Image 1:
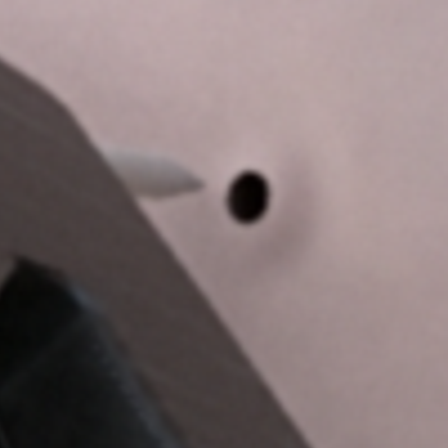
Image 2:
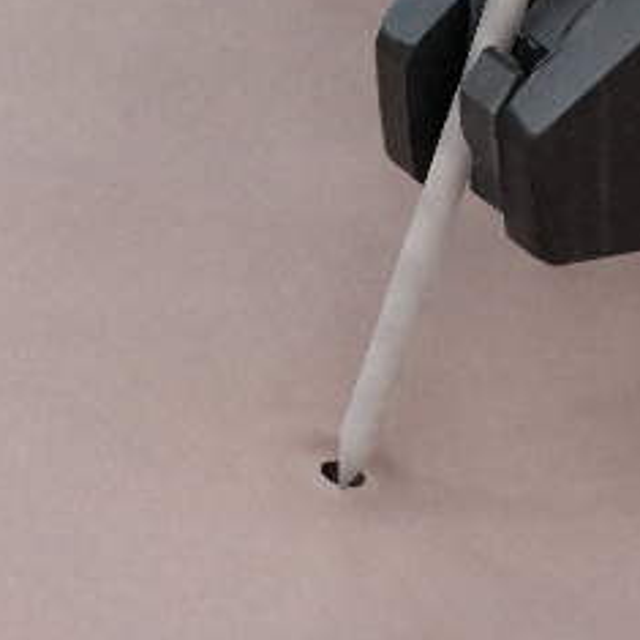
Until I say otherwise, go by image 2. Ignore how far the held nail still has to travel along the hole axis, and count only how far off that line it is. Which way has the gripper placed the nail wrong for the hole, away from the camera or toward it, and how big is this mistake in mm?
Toward the camera, 2 mm.
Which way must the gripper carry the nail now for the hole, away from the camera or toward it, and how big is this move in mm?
Away from the camera, 2 mm.
